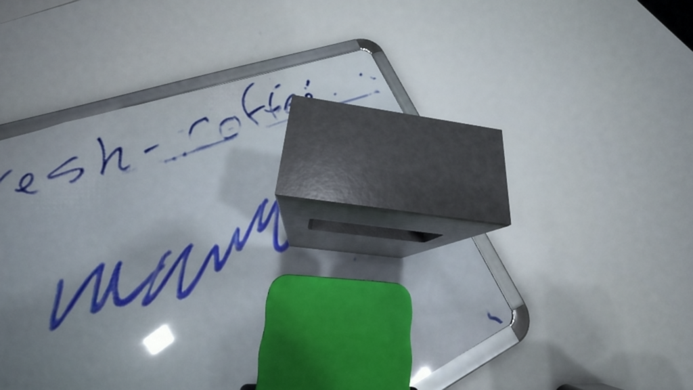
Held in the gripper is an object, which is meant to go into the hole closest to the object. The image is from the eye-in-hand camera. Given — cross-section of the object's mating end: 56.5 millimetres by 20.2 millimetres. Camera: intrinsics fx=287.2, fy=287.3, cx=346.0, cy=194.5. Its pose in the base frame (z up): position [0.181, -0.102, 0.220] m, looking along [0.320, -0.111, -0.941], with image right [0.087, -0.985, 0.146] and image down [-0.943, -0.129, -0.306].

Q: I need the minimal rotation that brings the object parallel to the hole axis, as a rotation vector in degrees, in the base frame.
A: [0, 0, -1]
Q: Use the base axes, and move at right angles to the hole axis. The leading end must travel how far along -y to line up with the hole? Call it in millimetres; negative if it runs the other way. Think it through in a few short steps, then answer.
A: Move right ≈ 12.4 mm, along [0.00, -0.98, 0.17]
Move to the far side ≈ 5.4 mm, along [0.00, -0.17, -0.98]
y: 12.4 × -0.98 + 5.4 × -0.17 = -13.1 mm
Answer: 13.1
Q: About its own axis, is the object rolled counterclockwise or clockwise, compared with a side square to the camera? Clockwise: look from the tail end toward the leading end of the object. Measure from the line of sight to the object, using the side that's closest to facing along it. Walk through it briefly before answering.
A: Across its leading end, its midline runs from (281, 273) to (397, 281)
Square to the camera, that would run from (281, 273) to (399, 281)
So it's rolled about 7° clockwise
Answer: clockwise
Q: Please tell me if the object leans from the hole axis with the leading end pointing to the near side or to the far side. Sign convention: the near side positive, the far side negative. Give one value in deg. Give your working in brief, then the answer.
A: Leading end at (340, 277)
30 mm back along its center line: (335, 358)
If it were straight, that would be at (333, 358)
The difference has a component of 0.2 px to the far side
At about 0.58 px/mm, that's 0.2 / 0.58 = 0.3 mm
Its tail end leans asin(0.3 / 30) = 1° that way, so its leading end points to the near side
Answer: 1
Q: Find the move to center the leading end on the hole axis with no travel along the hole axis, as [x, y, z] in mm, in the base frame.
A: [0.0, -13.2, -3.1]
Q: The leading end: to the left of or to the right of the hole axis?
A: left
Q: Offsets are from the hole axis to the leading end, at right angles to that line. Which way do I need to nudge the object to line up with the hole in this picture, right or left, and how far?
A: Right, 12.4 mm
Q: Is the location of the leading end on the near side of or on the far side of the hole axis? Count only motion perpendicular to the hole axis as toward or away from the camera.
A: near side
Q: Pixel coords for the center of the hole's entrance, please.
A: (372, 231)
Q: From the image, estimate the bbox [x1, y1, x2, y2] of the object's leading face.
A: [278, 272, 405, 282]
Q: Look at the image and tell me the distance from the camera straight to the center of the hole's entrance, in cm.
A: 13.3 cm
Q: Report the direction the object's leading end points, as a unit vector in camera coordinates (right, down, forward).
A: [0.07, -0.95, 0.31]
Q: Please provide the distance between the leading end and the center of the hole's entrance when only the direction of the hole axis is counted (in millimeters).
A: 21.6
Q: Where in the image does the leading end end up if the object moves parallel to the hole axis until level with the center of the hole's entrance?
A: (345, 227)
